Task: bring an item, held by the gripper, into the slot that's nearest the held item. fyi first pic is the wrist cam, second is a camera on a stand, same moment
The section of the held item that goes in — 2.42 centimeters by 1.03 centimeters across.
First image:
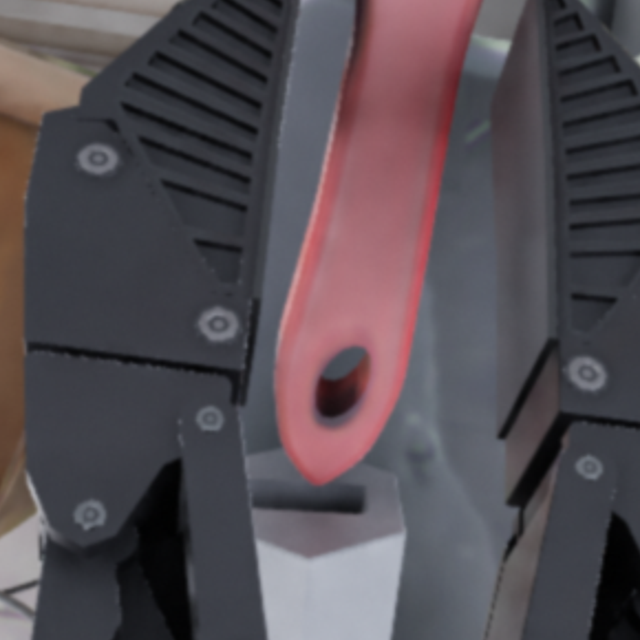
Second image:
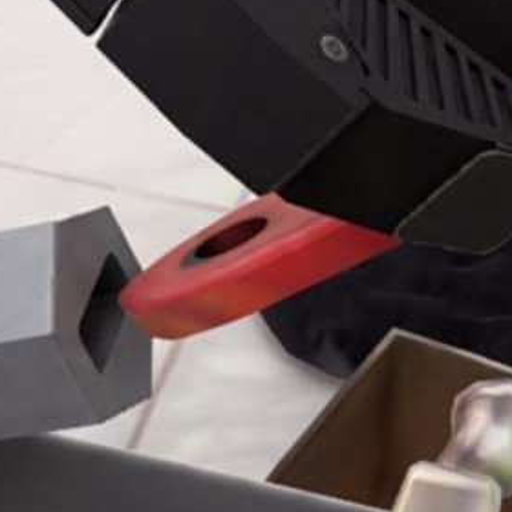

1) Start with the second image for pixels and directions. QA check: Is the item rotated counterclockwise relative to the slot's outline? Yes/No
No
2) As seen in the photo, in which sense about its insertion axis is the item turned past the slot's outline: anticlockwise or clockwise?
clockwise
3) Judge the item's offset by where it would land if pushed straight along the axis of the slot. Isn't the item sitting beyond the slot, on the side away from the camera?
No
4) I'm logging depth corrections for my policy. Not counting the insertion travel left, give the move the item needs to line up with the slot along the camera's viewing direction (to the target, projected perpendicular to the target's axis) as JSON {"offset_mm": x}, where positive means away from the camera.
{"offset_mm": 1}
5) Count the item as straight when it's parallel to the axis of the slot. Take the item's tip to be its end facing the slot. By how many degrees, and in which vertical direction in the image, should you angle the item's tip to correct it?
12° up
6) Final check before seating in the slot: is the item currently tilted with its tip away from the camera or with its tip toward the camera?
It is tilted with its tip 12° away from the camera.
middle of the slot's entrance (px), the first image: (306, 496)
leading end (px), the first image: (316, 471)
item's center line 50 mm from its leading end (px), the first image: (358, 280)
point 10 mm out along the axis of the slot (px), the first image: (310, 453)
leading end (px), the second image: (131, 312)
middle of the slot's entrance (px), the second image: (106, 310)
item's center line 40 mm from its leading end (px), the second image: (290, 238)
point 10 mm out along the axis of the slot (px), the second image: (152, 302)
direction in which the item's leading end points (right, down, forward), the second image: [-0.70, 0.37, 0.61]
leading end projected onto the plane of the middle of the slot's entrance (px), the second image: (104, 317)
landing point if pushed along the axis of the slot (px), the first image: (314, 495)
